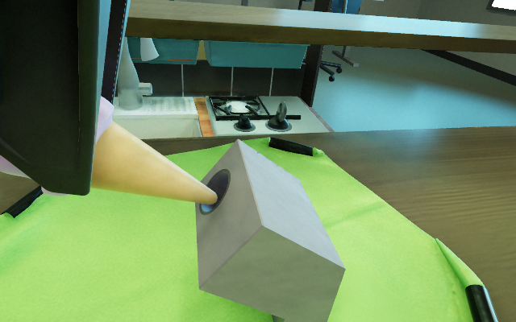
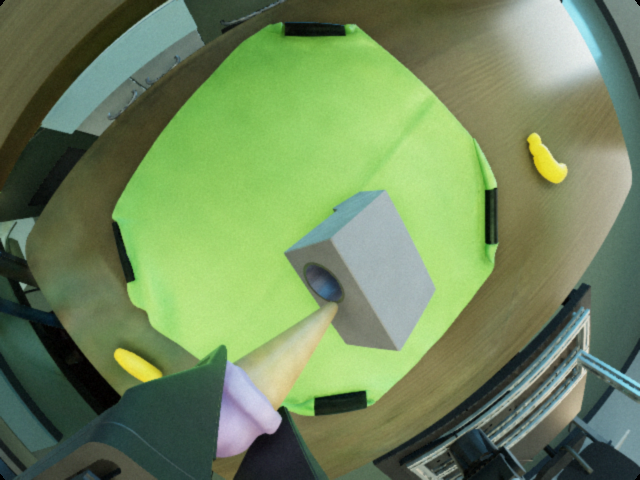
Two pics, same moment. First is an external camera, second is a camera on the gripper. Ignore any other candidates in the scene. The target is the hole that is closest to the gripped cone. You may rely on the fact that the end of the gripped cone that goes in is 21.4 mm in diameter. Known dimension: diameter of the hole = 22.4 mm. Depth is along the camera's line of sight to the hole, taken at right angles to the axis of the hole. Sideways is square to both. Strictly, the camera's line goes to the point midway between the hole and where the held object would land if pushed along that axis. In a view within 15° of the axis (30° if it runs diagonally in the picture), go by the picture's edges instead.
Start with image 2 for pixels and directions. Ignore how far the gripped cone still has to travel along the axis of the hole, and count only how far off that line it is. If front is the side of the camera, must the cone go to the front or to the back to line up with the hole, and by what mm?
To the front, 2 mm.
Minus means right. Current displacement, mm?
-11 mm
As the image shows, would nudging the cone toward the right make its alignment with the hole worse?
Yes
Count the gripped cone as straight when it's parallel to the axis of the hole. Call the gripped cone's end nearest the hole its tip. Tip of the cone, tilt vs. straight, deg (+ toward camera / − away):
6°
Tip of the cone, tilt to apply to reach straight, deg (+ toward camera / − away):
-6°
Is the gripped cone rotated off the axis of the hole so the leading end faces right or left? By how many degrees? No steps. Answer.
0°
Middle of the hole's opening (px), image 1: x=214, y=191
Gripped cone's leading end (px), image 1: x=216, y=199
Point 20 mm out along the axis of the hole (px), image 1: x=180, y=173
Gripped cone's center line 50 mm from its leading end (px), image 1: x=109, y=157
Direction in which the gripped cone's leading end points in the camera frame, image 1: [0.79, 0.39, 0.48]
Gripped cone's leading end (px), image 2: x=335, y=303
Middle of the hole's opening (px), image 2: x=323, y=283
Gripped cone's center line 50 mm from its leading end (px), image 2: x=262, y=377
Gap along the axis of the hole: 2 mm
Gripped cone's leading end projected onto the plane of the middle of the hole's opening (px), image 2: x=338, y=300
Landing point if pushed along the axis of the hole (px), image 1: x=219, y=201
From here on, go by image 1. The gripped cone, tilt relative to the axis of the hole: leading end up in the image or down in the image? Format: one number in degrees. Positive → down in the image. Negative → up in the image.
-5
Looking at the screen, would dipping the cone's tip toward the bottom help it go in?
Yes
